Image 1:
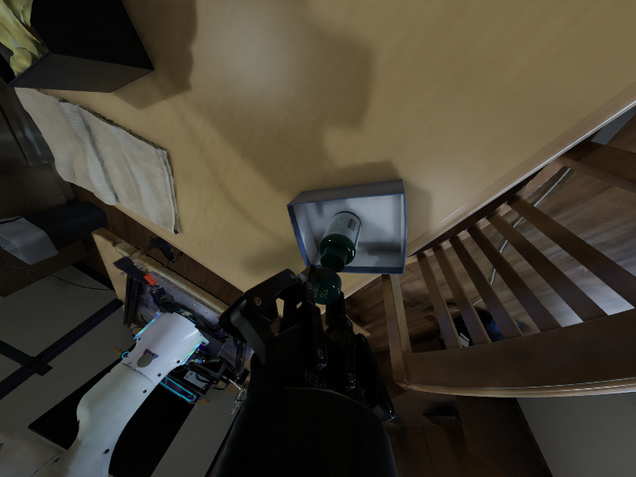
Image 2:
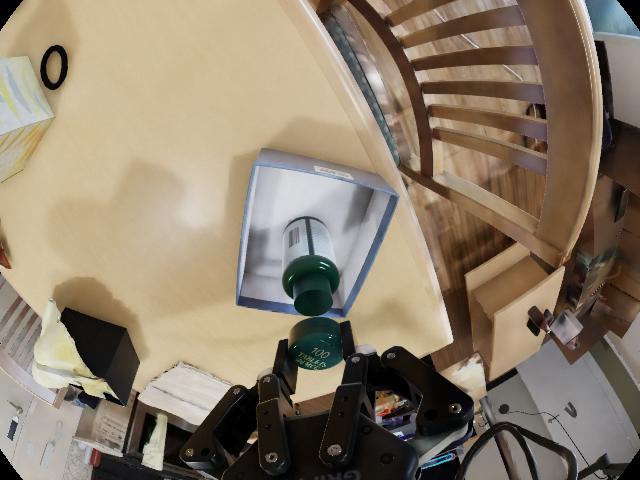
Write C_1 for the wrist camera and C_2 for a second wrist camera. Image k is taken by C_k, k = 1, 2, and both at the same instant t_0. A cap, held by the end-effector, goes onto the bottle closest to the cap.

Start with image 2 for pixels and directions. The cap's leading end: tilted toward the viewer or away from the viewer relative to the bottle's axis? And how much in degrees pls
away, 5 degrees
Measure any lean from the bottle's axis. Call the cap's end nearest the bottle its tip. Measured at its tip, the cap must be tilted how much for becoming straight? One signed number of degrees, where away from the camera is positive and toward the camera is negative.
-5°
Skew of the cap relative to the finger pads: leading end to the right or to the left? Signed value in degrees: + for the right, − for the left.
0
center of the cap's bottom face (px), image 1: (324, 280)
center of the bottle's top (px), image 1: (332, 263)
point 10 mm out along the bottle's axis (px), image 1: (330, 269)
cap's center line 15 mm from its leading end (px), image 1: (321, 290)
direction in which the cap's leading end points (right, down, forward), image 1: [0.22, -0.51, 0.83]
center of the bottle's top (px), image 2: (313, 303)
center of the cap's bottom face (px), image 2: (316, 335)
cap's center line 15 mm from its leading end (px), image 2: (318, 352)
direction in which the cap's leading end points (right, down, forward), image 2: [-0.09, -0.46, 0.89]
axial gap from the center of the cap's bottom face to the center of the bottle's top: 30 mm
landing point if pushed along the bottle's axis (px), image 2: (312, 305)
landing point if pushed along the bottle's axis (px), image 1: (330, 263)
